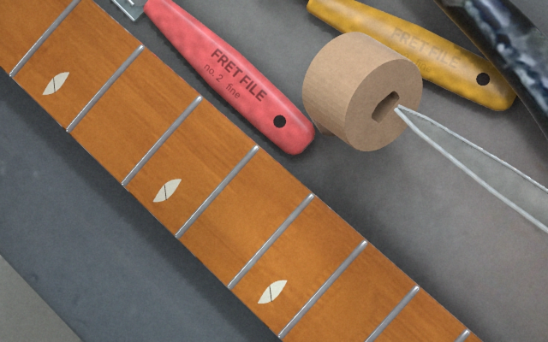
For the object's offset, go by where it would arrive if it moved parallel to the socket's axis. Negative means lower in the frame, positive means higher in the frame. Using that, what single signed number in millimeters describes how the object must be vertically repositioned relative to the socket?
-1.7 mm
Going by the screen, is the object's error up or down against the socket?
The error is up on the screen.
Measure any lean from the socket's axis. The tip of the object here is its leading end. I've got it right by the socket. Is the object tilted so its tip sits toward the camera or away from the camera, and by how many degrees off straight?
Tip toward the camera, 4.9°
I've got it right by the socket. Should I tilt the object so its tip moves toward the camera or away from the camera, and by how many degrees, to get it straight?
Tip away from the camera, 4.9°
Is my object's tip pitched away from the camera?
No.
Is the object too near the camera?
Yes
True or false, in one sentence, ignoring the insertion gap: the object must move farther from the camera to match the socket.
True, it must move farther from the camera.
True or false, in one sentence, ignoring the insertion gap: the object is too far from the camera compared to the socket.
False, it is not too far from the camera.
